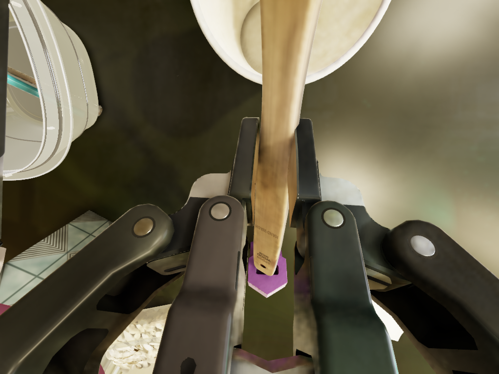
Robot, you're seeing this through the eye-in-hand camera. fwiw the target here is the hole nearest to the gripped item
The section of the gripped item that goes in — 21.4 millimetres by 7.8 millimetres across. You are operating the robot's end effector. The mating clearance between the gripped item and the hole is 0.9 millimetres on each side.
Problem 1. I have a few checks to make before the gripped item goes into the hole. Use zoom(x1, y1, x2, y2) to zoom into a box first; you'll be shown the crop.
zoom(210, 220, 310, 320)
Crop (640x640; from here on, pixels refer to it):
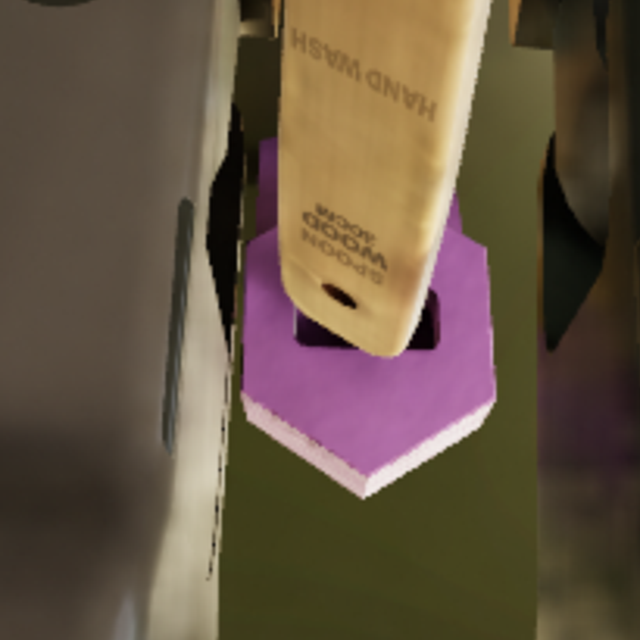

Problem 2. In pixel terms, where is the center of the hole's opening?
(366, 317)

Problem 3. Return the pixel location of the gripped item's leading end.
(348, 316)

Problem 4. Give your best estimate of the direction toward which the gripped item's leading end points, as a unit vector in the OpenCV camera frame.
[0.03, 0.62, 0.78]

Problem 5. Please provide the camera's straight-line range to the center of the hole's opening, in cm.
22.6 cm

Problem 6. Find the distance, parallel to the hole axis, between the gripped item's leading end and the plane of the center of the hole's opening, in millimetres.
Hard to tell when looking along the axis: probably 0 to 14 mm. A side view would settle it.

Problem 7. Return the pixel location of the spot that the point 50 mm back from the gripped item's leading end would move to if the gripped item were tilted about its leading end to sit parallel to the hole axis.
(355, 225)

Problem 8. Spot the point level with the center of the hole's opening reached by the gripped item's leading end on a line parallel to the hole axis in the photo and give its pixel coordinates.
(348, 318)

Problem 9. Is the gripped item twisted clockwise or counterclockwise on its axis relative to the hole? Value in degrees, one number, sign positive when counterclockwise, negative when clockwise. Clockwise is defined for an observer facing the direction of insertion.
-29

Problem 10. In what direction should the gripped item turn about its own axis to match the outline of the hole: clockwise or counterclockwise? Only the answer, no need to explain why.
Counterclockwise

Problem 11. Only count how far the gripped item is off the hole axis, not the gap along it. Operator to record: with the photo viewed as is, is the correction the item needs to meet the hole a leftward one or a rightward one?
Rightward

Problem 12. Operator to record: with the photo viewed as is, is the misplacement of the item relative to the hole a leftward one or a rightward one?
Leftward

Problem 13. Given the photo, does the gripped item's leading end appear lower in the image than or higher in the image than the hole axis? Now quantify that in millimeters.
0 mm

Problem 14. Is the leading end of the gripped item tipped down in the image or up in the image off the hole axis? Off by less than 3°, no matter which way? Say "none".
Down

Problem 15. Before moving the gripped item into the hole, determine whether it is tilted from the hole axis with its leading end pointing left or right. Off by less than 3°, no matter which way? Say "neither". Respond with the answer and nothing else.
neither
